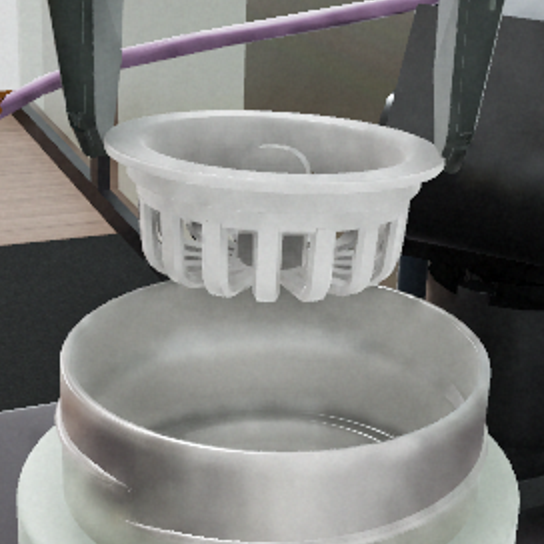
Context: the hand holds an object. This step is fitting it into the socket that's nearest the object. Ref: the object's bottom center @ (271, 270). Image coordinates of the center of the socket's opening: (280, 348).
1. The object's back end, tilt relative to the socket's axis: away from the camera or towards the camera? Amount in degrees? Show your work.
If it were straight, the object would be seen about 68° from end-on
It's seen about 72° from end-on
Its back end leans 72 - 68 = 4° away from the camera, so its bottom points towards the camera
=> Away, 4°
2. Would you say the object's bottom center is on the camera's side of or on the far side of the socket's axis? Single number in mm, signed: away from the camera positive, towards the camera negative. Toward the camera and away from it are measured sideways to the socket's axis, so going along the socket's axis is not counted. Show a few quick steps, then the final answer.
Bottom at (271, 270), socket at (280, 348)
Gap along the axis ≈ 3.5 mm
Pushed straight in, it lands at (270, 295)
Its miss has a component of 52.3 px away from the camera
Scale that way ≈ 3.28 px/mm
Offset = 52.3 / 3.28 = 15.9 mm
=> +15.9
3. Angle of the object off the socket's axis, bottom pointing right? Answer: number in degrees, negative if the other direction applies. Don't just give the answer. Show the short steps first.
Bottom at (271, 270)
10 mm back along its center line: (274, 196)
If it were straight, that would be at (273, 197)
The difference has a component of 1.0 px right
At about 7.91 px/mm, that's 1.0 / 7.91 = 0.1 mm
Its back end leans asin(0.1 / 10) = 1° that way, so its bottom points left
=> -1
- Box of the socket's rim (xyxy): [70, 272, 480, 449]
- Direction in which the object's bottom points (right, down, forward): [-0.08, 0.96, 0.27]
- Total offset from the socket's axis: 16.0 mm
